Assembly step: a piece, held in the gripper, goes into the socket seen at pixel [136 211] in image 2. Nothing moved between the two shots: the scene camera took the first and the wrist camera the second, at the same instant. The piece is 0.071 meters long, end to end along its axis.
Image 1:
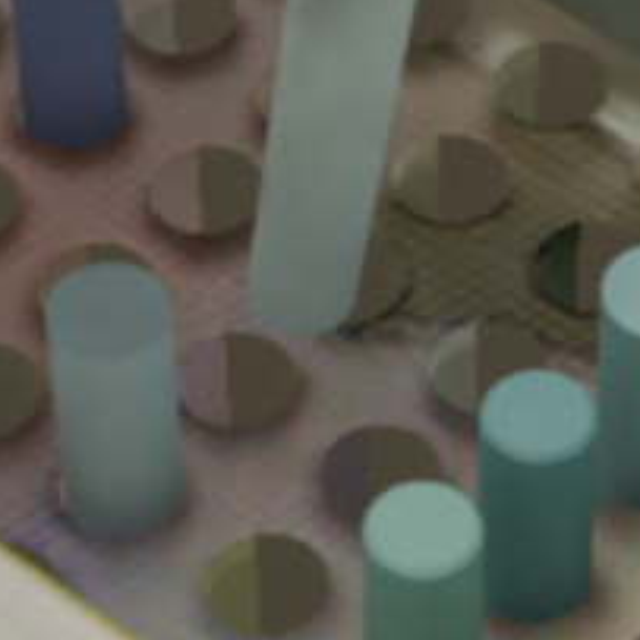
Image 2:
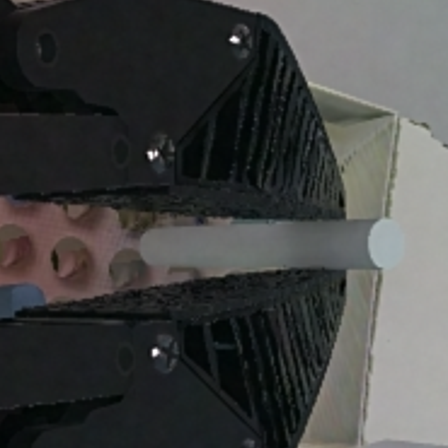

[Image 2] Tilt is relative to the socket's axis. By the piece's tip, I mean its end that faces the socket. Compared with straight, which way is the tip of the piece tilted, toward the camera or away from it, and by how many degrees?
Toward the camera, 8.5°

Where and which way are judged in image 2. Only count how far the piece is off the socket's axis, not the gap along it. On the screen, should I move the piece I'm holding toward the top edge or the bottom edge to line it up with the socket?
top

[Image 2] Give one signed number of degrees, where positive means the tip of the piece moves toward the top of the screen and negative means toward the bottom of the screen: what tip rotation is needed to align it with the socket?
-4.7

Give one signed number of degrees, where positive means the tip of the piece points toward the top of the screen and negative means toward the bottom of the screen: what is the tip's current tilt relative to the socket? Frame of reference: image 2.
4.7

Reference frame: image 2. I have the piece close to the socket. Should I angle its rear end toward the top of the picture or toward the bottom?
Top
